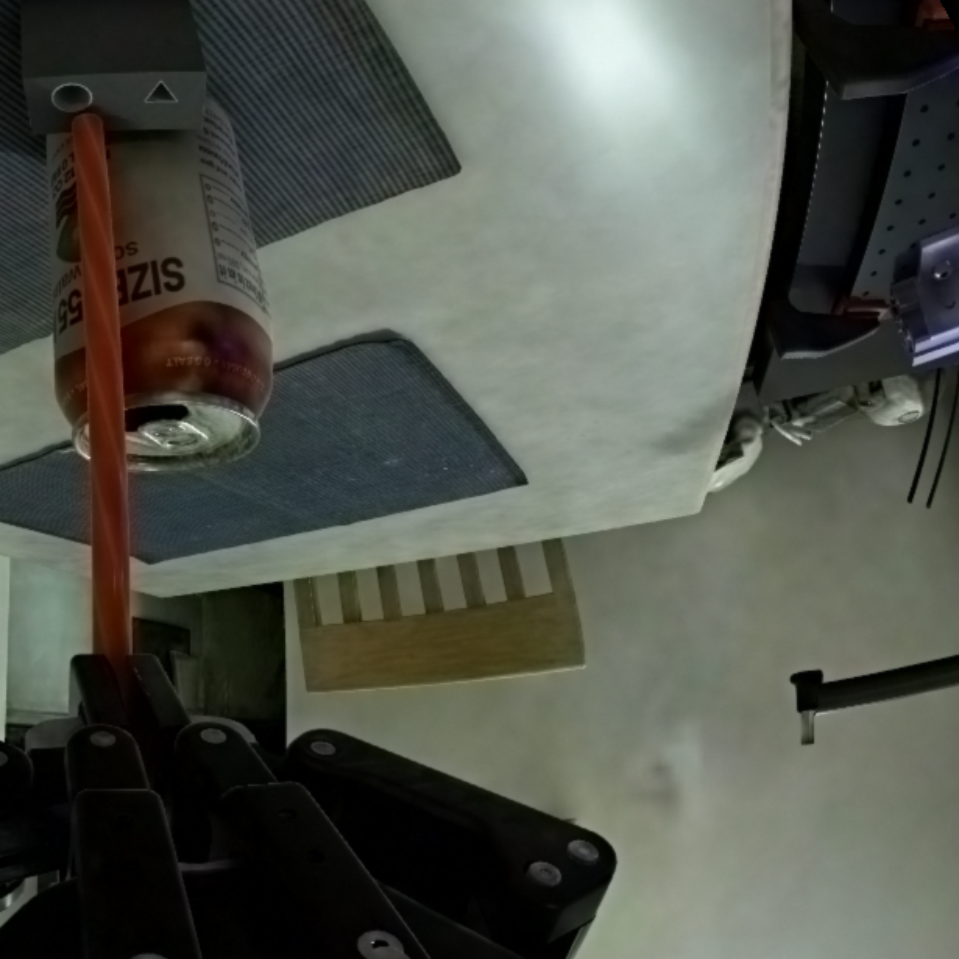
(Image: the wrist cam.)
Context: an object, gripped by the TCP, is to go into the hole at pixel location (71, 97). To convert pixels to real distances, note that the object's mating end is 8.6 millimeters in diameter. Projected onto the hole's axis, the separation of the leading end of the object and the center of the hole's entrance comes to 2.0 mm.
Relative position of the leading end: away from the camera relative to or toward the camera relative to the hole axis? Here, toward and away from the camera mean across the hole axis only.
away
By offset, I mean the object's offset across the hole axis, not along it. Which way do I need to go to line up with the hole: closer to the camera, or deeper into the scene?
Closer to the camera.
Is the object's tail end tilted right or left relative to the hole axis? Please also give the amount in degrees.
right, 0.6°
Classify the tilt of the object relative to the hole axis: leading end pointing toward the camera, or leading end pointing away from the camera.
toward
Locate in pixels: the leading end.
(87, 122)
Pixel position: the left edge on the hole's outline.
(53, 98)
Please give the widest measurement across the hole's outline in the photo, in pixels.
37 px
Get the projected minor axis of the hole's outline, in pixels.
26 px
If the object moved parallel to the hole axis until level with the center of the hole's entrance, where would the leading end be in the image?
(86, 117)
